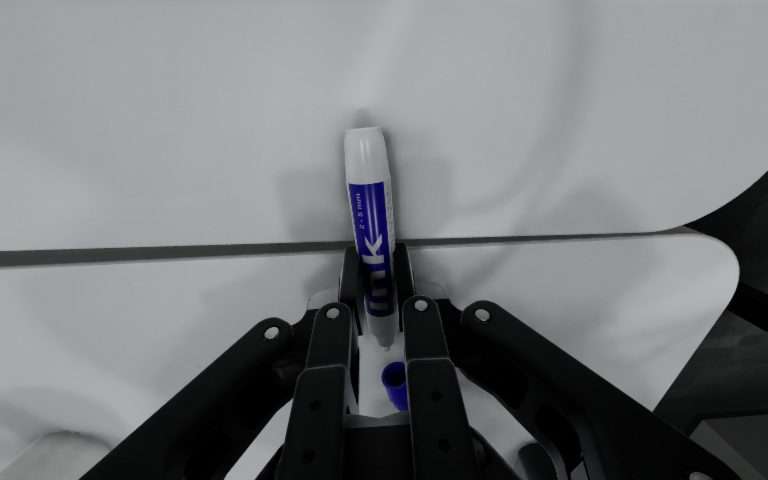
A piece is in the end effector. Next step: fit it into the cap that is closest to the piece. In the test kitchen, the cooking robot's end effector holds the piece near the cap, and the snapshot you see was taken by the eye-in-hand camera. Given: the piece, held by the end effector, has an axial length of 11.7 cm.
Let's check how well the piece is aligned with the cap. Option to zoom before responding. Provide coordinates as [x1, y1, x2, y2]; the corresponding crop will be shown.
[320, 280, 440, 400]
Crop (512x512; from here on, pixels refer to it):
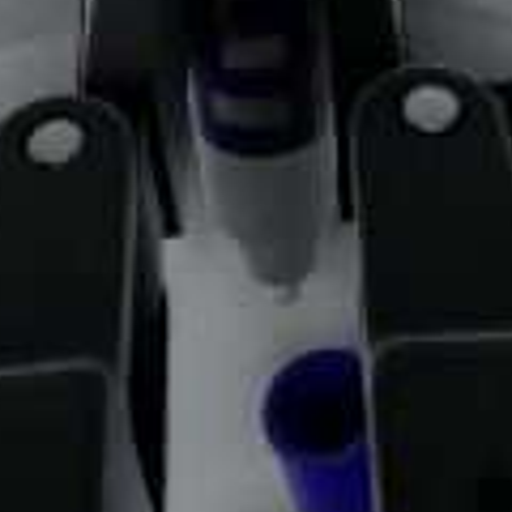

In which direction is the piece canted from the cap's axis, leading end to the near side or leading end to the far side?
far side

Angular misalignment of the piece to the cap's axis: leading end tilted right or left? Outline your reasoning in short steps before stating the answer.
Leading end at [285, 293]
30 mm back along its center line: [267, 122]
If it were straight, that would be at [229, 126]
The difference has a component of 37.2 px right
At about 8.19 px/mm, that's 37.2 / 8.19 = 4.5 mm
Its tail end leans asin(4.5 / 30) = 9° that way, so its leading end points left
Answer: left
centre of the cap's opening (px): [323, 404]
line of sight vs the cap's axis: 37°
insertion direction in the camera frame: [0.24, 0.87, 0.43]
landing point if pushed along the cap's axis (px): [323, 406]
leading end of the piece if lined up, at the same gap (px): [286, 291]
